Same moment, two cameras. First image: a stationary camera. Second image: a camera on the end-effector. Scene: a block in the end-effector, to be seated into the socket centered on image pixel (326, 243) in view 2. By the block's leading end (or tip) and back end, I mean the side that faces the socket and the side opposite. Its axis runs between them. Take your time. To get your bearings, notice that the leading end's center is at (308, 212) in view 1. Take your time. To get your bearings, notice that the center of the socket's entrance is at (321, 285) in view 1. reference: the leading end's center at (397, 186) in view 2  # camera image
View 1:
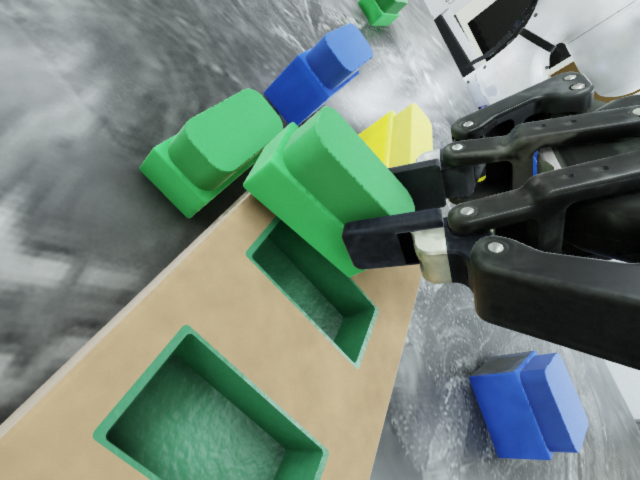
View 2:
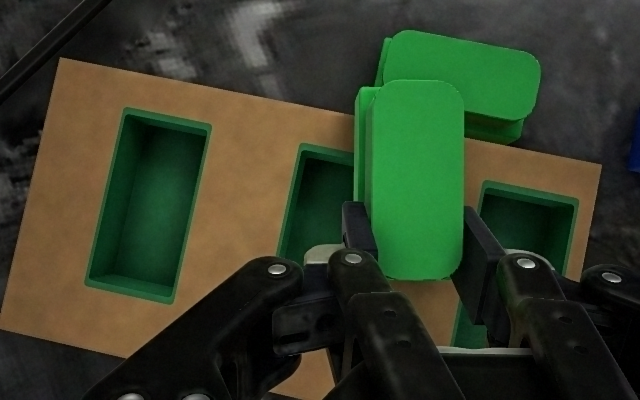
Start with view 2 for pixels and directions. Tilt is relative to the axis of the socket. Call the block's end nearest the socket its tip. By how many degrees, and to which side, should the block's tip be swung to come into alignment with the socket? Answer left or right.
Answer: 4.4 degrees, right
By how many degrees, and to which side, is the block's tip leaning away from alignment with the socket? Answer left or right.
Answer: 4.4 degrees, left
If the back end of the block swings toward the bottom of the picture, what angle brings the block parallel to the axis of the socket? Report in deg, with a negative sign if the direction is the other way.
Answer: -1.3
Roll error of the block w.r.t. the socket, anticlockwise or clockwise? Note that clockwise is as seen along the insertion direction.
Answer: Anticlockwise
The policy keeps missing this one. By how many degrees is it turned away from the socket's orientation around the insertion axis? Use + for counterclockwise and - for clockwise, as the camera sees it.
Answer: 11.1°
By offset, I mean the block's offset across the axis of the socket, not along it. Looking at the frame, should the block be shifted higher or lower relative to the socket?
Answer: Lower
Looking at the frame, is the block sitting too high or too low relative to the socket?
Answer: Too high
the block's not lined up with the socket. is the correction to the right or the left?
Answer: to the left
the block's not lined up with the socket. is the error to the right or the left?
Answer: to the right
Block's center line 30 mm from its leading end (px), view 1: (360, 178)
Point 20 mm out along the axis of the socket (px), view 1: (355, 271)
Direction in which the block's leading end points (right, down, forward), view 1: [-0.70, 0.40, 0.59]
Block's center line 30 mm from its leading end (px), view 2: (414, 180)
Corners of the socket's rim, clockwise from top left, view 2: (301, 149), (387, 166), (352, 338), (265, 319)
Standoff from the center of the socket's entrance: 4.0 mm
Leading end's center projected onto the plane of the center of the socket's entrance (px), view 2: (396, 187)
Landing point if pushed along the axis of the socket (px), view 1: (302, 216)
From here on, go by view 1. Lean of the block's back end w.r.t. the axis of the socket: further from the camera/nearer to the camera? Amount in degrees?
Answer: Further, 4.4°
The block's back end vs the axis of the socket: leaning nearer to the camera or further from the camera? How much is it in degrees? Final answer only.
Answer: Further, 4.4°
